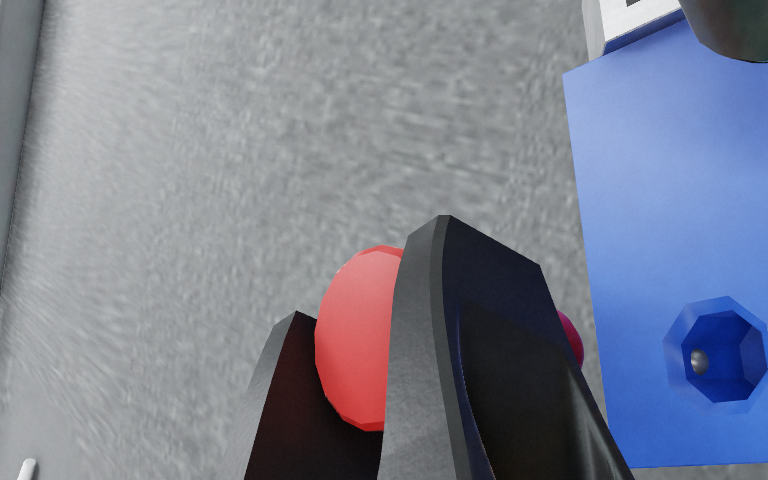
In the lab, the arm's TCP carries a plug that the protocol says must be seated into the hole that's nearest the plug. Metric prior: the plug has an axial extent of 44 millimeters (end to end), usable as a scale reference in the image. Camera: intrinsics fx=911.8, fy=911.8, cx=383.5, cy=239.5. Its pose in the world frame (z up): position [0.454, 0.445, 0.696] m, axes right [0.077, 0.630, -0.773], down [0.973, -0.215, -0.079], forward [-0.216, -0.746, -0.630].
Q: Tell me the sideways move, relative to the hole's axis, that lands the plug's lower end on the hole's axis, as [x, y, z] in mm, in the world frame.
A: [1.5, 9.4, 0.0]
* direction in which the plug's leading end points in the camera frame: [0.73, 0.14, 0.67]
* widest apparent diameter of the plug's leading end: 78 px
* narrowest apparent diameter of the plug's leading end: 63 px
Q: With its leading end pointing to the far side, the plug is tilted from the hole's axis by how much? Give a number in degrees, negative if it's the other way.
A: 4.0
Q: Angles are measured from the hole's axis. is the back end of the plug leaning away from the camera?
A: no
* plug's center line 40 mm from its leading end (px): (389, 338)
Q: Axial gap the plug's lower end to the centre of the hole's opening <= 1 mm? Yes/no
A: no
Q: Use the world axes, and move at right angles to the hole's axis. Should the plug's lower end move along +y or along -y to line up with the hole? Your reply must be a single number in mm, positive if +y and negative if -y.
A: 9
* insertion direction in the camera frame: [0.77, 0.08, 0.63]
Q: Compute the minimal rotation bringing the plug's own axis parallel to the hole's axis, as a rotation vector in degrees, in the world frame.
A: [4, 3, 0]
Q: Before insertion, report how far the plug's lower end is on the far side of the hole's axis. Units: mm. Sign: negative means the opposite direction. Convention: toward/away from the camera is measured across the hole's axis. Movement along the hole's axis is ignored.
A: 10
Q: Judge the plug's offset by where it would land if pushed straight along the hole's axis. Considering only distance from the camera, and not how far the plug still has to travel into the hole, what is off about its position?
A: It is too far from the camera
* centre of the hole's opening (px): (716, 356)
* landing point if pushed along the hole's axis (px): (672, 354)
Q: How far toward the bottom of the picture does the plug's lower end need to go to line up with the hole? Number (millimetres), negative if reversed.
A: 0
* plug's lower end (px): (555, 354)
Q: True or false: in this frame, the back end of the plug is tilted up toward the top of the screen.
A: True
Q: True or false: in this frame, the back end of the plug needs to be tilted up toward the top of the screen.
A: False
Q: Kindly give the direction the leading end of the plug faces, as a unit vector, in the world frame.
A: [0.05, -0.08, -1.00]
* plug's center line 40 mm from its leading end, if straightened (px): (376, 354)
